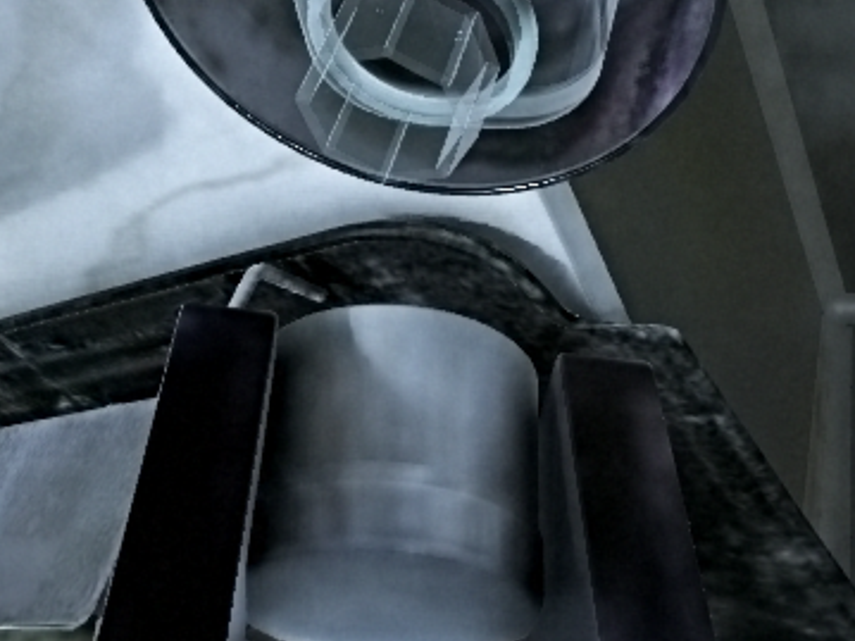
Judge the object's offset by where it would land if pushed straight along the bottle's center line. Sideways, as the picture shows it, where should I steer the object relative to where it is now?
Further left

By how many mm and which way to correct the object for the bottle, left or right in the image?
8.9 mm left

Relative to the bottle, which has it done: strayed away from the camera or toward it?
away

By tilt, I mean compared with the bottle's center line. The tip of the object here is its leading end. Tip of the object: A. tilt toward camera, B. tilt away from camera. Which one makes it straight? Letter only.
B

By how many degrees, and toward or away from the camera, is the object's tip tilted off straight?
2 degrees, toward the camera.

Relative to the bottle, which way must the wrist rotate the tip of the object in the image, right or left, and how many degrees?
Right, 14 degrees

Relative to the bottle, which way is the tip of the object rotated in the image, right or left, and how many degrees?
Left, 14 degrees
